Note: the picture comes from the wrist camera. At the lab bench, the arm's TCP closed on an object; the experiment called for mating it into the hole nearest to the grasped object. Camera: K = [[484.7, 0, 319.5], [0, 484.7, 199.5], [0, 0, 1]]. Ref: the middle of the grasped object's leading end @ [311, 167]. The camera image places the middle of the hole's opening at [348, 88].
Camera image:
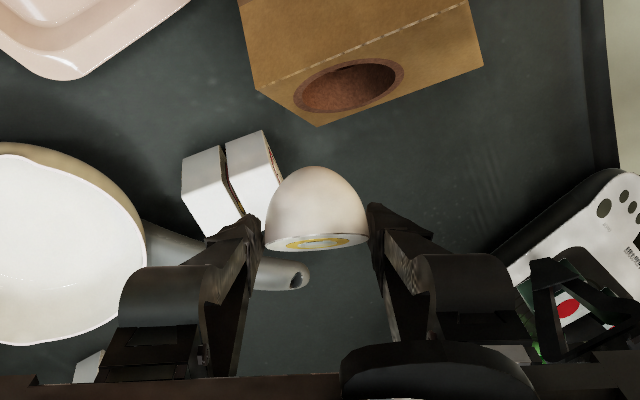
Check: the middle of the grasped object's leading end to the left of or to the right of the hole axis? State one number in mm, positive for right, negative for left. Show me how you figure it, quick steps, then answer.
Leading end at [311, 167], hole at [348, 88]
Gap along the axis ≈ 29.4 mm
Pushed straight in, it lands at [296, 99]
Its miss has a component of 53.3 px left
Scale that way ≈ 2.49 px/mm
Offset = 53.3 / 2.49 = 21.4 mm
Answer: -21.4
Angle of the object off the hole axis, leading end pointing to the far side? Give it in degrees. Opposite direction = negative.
2
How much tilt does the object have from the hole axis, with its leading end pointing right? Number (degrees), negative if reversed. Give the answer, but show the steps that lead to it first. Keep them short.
Leading end at [311, 167]
30 mm back along its center line: [317, 244]
If it were straight, that would be at [327, 243]
The difference has a component of 10.0 px left
At about 2.66 px/mm, that's 10.0 / 2.66 = 3.8 mm
Its tail end leans asin(3.8 / 30) = 7° that way, so its leading end points right
Answer: 7
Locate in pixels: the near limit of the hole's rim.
[346, 66]
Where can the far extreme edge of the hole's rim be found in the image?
[350, 106]
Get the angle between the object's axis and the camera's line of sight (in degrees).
73°
